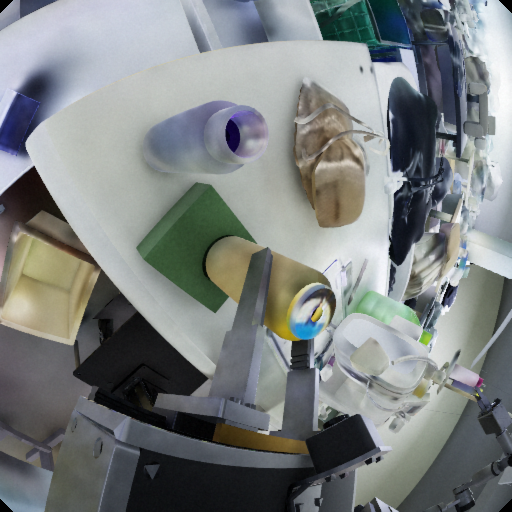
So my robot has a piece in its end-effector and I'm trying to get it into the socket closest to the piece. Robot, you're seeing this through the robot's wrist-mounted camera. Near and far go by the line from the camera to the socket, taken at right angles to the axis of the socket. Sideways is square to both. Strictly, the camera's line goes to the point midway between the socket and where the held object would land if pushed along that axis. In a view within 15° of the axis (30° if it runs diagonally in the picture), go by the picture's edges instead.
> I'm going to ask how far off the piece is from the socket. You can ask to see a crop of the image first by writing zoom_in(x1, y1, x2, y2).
zoom_in(180, 190, 370, 380)
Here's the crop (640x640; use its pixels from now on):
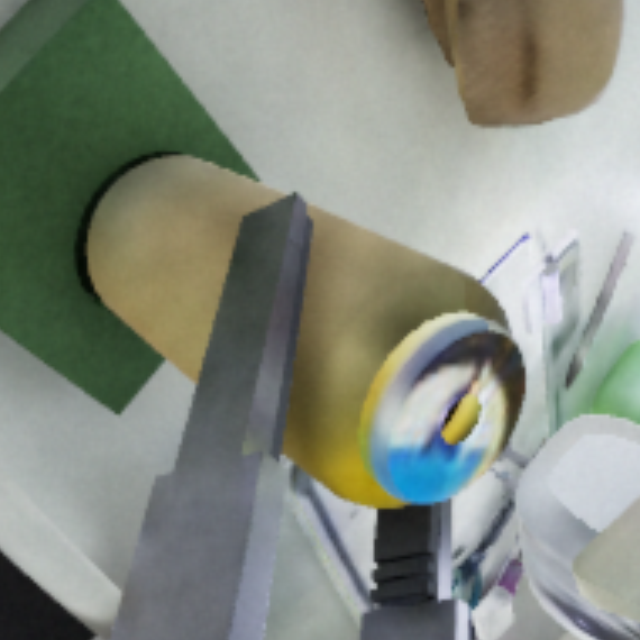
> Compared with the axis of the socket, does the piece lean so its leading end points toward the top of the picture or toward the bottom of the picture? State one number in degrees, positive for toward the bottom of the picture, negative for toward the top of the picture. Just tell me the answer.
0
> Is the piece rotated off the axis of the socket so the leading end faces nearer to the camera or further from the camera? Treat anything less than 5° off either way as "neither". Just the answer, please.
further
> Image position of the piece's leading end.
(165, 240)
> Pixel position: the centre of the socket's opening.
(154, 237)
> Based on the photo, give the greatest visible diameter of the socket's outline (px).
177 px
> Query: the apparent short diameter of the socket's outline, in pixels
139 px
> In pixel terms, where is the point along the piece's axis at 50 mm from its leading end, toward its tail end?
(258, 297)
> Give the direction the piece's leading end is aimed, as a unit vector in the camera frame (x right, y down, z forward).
[-0.51, -0.24, 0.83]
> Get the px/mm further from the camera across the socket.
2.8
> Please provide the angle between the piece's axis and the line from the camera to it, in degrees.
29°
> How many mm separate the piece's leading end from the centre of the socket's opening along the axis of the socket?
4.9 mm
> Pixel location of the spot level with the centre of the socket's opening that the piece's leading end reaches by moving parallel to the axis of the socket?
(156, 234)
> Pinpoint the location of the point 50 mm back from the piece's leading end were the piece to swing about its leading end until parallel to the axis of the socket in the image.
(281, 313)
